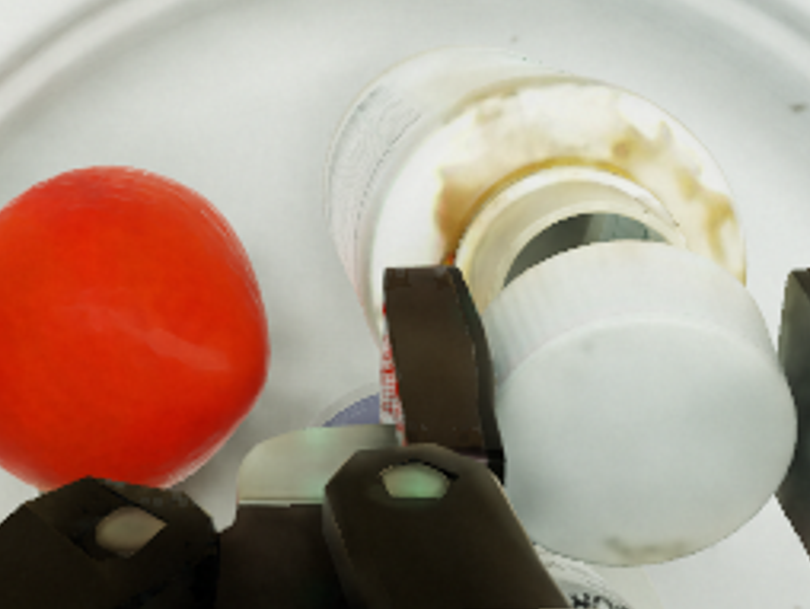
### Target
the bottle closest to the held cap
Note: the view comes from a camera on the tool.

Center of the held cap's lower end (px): (614, 368)
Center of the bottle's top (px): (597, 307)
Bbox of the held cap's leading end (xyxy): [459, 237, 768, 489]
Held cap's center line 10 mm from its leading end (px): (636, 439)
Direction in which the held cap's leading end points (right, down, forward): [0.01, -0.49, 0.87]
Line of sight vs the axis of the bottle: 16.3°
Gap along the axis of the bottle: 20.8 mm
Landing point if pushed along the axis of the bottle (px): (568, 319)

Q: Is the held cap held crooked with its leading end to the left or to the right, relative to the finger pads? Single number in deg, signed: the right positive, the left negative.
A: -0.8

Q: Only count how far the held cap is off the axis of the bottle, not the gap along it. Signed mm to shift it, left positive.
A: -2.8 mm

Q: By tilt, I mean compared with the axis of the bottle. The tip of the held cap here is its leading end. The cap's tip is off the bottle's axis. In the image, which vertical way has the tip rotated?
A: Up

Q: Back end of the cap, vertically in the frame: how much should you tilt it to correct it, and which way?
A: 22.4°, up

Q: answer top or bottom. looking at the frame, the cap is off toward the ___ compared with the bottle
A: bottom

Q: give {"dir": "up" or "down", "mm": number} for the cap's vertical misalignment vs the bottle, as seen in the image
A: {"dir": "down", "mm": 1.2}
